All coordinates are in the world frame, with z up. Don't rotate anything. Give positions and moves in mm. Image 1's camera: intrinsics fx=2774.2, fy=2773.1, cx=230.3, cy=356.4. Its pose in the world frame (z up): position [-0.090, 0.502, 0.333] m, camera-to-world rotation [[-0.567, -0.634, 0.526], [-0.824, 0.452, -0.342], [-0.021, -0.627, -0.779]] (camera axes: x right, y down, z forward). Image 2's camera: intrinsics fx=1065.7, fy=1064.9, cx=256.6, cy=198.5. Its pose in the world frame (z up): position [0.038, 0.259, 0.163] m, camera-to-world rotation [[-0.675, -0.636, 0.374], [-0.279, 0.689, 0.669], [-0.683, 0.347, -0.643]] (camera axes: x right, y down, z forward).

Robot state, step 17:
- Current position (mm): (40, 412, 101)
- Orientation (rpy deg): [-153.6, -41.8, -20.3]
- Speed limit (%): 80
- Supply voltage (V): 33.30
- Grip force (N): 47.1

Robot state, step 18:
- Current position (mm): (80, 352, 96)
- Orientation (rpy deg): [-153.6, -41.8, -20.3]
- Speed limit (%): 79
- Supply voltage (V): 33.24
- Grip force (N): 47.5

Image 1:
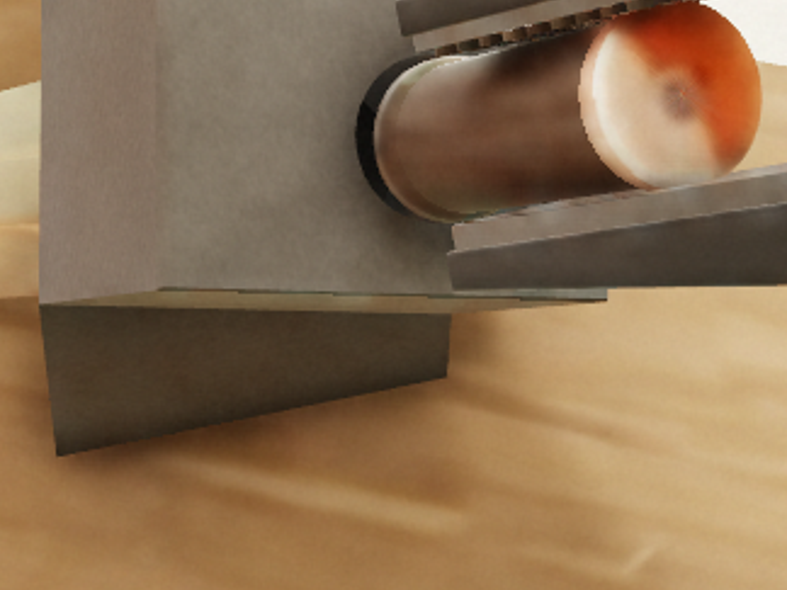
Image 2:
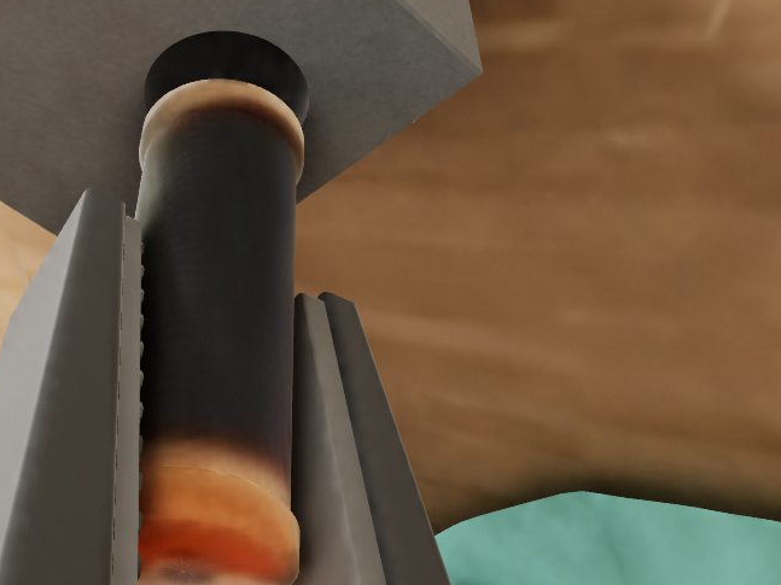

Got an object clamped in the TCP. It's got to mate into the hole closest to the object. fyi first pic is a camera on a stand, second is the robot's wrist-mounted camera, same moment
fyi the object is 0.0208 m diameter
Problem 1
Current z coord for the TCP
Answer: 96
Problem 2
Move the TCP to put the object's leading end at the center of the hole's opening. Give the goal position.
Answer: (85, 351, 92)
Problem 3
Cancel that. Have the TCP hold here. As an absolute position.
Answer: (80, 352, 96)
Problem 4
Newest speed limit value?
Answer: 79%
